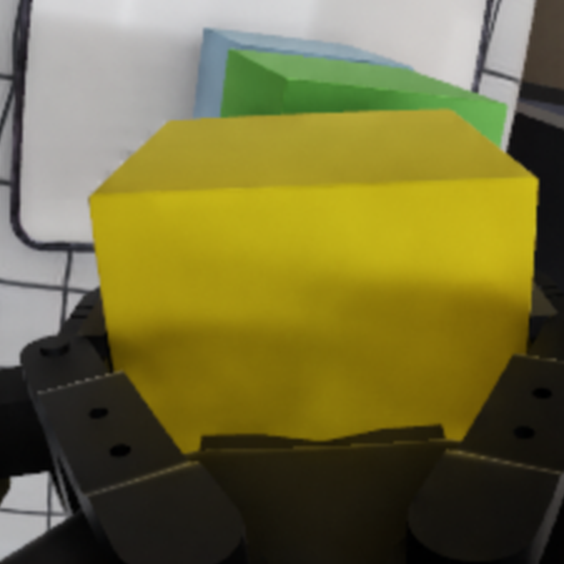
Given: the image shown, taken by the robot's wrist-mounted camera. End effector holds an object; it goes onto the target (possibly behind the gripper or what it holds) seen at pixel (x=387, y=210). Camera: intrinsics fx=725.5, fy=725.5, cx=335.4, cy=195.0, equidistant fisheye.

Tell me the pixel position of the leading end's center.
[315, 248]

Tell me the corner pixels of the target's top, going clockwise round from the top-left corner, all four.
[286, 77], [510, 102], [466, 314], [254, 323]

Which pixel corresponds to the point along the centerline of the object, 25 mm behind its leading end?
[317, 286]

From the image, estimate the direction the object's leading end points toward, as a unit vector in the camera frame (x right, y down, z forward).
[-0.04, -0.27, 0.96]

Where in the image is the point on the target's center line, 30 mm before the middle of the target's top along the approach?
[436, 247]

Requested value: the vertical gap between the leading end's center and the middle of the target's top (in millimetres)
17

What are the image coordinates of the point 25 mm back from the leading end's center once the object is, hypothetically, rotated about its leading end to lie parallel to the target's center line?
[352, 289]

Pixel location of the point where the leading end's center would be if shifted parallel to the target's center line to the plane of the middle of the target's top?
[294, 226]

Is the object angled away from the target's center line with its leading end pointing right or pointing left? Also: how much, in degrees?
19° right

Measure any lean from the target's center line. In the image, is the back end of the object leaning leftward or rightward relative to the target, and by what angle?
Leftward, 19°

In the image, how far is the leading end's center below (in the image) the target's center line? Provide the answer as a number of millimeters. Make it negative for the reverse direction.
1

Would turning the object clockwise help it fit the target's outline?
Yes.

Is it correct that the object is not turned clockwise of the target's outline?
Yes

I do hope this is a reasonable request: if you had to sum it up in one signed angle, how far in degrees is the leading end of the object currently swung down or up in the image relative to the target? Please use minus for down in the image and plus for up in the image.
-3°

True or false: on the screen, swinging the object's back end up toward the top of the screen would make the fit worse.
True

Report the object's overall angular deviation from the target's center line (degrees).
19
